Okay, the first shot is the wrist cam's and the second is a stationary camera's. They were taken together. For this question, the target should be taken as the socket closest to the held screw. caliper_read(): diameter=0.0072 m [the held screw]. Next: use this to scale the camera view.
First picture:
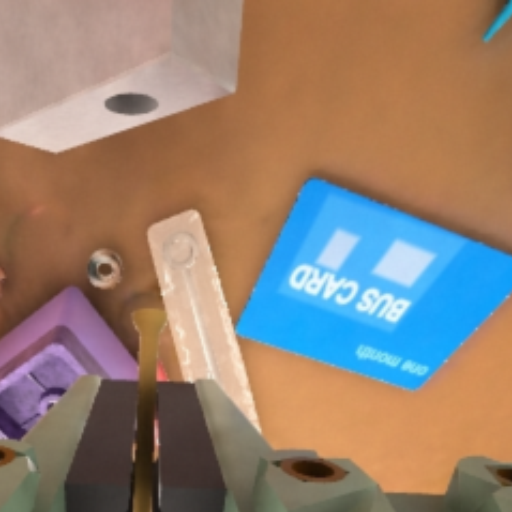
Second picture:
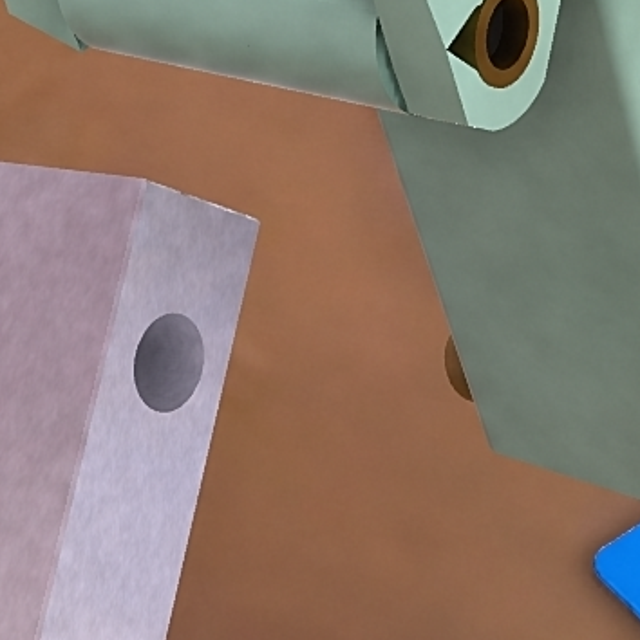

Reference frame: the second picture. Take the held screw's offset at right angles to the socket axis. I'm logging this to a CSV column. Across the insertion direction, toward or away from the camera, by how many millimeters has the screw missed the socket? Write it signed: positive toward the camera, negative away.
-1.1

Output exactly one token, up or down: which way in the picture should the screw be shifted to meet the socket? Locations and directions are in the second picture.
down

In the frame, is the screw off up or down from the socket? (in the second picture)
up

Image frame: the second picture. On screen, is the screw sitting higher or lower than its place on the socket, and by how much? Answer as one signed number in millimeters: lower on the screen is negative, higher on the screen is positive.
+5.3 mm

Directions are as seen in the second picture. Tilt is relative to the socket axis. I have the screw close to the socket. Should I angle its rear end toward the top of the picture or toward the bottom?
Bottom

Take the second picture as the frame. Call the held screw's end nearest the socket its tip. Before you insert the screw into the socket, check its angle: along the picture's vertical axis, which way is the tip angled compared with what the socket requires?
Down

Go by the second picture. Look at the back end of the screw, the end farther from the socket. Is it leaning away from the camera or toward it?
Toward it

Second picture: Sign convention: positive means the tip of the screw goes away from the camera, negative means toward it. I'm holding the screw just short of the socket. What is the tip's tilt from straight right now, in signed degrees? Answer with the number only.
12
